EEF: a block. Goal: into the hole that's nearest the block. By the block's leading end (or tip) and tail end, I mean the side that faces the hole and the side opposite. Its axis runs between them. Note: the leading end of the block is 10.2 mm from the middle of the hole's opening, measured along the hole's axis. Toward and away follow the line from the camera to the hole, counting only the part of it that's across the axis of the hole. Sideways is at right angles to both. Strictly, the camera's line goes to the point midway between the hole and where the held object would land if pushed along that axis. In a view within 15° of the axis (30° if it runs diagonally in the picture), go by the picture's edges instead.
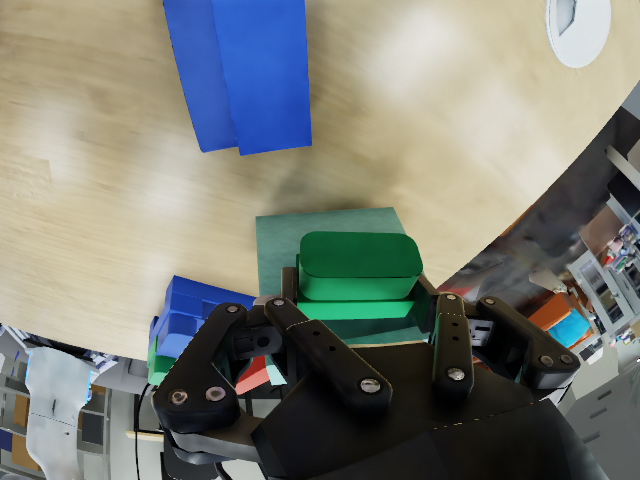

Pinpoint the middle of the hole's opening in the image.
(371, 308)

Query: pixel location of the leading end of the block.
(349, 295)

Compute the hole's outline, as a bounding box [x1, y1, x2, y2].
[312, 278, 428, 342]

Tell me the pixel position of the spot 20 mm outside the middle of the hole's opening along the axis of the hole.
(378, 291)

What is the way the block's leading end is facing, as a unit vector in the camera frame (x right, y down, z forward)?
[-0.08, 0.65, 0.75]

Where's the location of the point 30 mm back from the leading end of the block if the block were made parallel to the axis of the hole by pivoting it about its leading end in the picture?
(358, 264)

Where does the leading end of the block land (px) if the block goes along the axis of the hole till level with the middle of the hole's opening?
(347, 303)

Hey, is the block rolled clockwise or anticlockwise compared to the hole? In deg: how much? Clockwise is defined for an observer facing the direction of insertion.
clockwise, 8°

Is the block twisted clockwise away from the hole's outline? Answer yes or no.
Yes

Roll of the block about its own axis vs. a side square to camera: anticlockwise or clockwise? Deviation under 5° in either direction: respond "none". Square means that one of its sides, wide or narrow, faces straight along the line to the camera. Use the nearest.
anticlockwise
